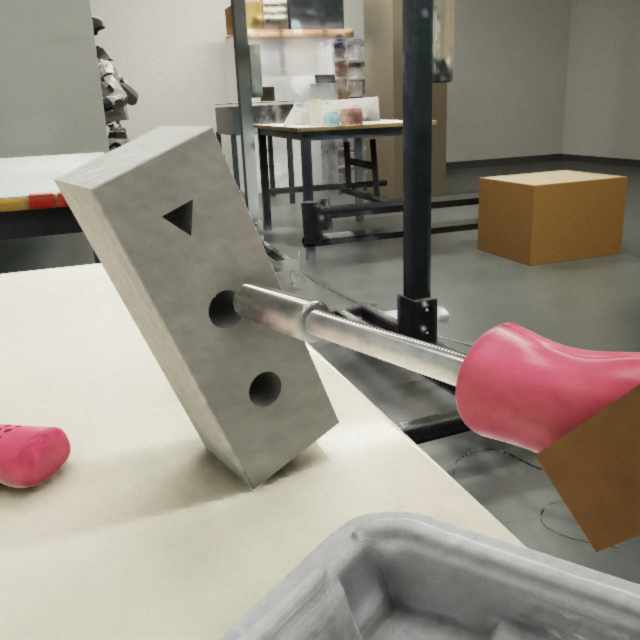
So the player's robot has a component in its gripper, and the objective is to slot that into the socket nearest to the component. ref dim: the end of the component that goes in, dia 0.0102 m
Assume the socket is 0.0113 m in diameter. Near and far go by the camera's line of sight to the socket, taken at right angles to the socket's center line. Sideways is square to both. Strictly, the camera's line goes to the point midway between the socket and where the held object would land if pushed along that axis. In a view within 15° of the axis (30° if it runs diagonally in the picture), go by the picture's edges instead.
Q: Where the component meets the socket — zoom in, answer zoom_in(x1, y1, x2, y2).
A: zoom_in(160, 210, 330, 380)
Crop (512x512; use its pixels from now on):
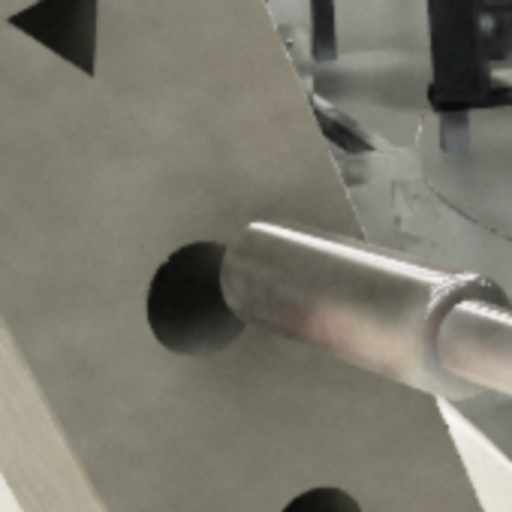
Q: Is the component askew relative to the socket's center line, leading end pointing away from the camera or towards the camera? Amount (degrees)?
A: away, 2 deg
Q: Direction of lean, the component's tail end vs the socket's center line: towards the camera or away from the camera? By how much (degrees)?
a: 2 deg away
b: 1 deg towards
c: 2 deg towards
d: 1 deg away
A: c
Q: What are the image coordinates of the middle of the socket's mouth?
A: [201, 300]
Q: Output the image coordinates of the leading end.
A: [268, 272]
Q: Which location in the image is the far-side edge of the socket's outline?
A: [248, 321]
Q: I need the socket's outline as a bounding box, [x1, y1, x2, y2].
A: [146, 241, 254, 357]
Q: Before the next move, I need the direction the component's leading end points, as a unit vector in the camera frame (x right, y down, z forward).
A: [-0.55, -0.18, 0.81]
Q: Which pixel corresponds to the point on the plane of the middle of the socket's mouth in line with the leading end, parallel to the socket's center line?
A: [224, 253]
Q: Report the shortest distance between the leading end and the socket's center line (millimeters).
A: 4.9 mm
